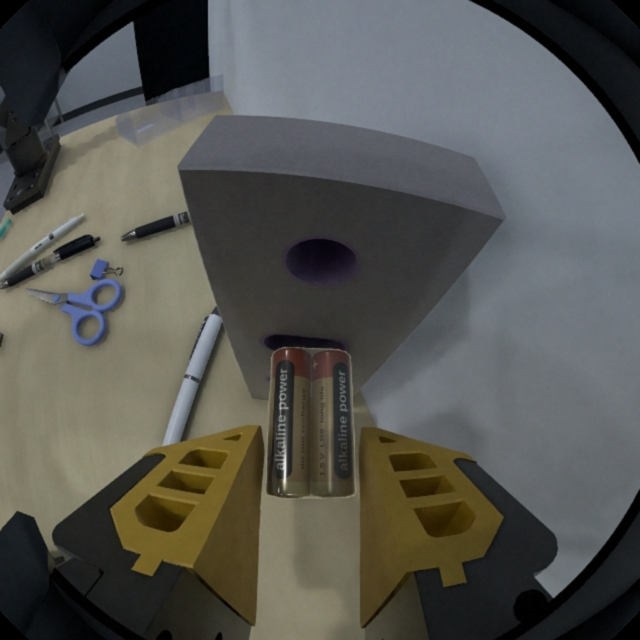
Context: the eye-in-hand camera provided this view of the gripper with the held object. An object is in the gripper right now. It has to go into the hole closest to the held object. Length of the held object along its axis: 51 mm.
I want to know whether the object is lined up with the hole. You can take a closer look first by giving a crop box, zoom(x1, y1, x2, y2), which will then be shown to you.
zoom(150, 240, 420, 510)
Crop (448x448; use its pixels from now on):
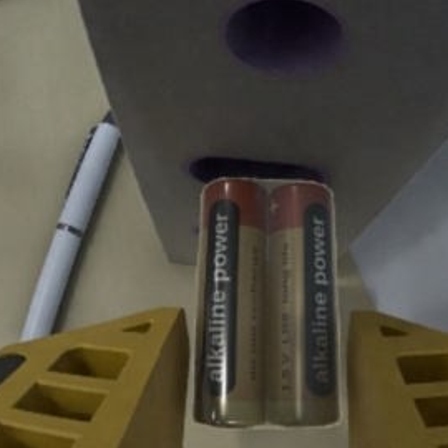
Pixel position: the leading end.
[269, 186]
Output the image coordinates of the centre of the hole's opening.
[256, 176]
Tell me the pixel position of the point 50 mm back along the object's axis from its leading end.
[267, 424]
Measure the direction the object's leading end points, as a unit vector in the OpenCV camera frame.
[0.00, -0.87, 0.49]
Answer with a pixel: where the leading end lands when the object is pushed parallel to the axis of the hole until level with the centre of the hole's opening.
[270, 171]
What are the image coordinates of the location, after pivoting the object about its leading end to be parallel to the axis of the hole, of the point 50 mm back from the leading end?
[252, 423]
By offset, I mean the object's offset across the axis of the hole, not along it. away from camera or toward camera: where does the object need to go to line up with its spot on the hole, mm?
away from camera, 4 mm
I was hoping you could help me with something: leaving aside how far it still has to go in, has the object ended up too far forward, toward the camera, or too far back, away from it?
forward
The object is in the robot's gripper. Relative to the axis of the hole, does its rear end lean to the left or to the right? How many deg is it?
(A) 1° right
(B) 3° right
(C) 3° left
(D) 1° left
B
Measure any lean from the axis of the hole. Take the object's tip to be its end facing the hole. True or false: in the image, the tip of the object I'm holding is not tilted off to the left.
False
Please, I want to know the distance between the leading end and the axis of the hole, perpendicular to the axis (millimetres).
5 mm
